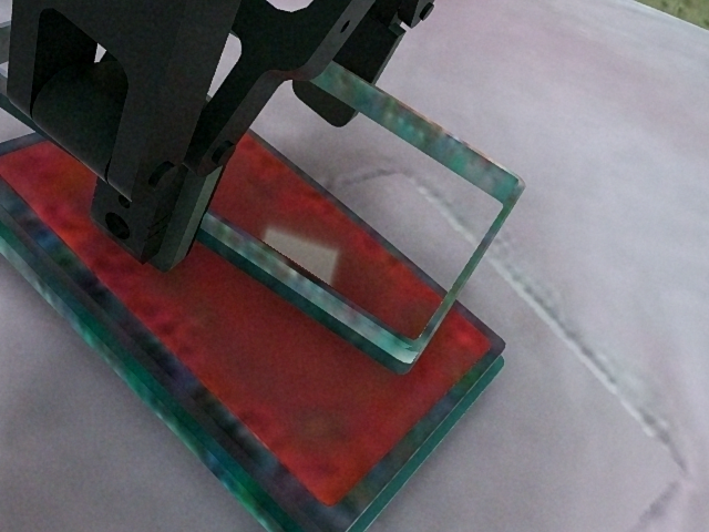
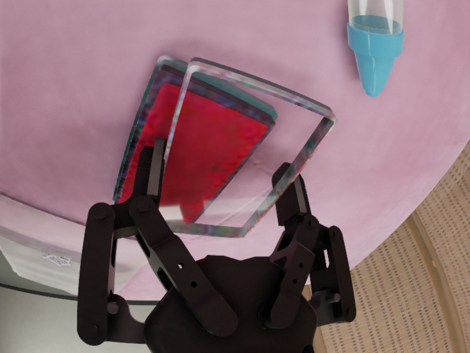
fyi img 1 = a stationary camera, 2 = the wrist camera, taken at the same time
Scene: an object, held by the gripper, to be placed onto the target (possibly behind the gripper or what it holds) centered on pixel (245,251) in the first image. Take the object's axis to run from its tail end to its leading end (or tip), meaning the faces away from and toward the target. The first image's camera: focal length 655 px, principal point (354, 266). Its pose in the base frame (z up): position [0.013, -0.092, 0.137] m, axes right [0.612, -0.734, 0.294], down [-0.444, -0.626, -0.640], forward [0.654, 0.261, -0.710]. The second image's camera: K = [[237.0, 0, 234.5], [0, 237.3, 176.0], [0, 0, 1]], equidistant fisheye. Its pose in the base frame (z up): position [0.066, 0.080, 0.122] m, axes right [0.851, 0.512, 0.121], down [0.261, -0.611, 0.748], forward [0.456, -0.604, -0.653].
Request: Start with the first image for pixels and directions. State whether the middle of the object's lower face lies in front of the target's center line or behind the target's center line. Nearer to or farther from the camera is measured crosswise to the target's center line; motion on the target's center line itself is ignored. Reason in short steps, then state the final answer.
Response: The first image: leading end at (262, 145), target at (245, 251)
The second image: leading end at (226, 173), target at (179, 172)
Let g be the gap along the axis, d the offset away from the first image's camera, and s the offset to the right in the first image
s ≈ -2.6 mm
In the first image it looks 28.2 mm out along the axis: 0.68 g + 0.73 d + 0.01 s = 28.2
In the second image it looks -1.1 mm out along the axis: 0.74 g - 0.19 d + 0.65 s = -1.1
Solving: g = 8.7 mm, d = 30.6 mm
Answer: behind
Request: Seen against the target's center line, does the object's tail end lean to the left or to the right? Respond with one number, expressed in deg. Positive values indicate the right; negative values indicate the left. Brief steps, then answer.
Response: Leading end at (262, 145)
10 mm back along its center line: (270, 116)
If it were straight, that would be at (269, 115)
The difference has a component of 0.2 px to the right
At about 3.98 px/mm, that's 0.2 / 3.98 = 0.1 mm
Its tail end leans asin(0.1 / 10) = 1° that way, so its leading end points to the left
Answer: 1
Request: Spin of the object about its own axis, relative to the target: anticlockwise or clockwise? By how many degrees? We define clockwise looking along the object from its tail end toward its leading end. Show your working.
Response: Across its leading end, its midline runs from (76, 26) to (468, 277)
Matched to the target, that would run from (108, 16) to (447, 302)
So it's rolled about 10° anticlockwise
Answer: anticlockwise, 10°
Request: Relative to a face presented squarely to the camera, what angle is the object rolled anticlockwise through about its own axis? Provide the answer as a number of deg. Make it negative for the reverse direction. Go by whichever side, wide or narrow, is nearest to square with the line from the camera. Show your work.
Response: Across its leading end, its midline runs from (76, 26) to (468, 277)
Square to the camera, that would run from (9, 74) to (483, 208)
So it's rolled about 26° clockwise
Answer: -26
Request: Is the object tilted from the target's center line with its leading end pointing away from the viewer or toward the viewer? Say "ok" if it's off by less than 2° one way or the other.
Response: ok
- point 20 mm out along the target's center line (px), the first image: (261, 192)
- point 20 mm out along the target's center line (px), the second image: (178, 197)
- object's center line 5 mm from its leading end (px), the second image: (227, 179)
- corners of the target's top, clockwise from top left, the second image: (158, 68), (281, 122), (193, 226), (112, 208)
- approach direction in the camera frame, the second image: [-0.12, -0.75, 0.65]
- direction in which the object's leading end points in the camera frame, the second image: [-0.11, -0.75, 0.65]
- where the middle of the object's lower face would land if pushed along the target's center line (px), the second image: (225, 162)
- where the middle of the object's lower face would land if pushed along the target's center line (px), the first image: (256, 170)
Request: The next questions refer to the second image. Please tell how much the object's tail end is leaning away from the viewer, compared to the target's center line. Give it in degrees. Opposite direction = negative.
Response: 0
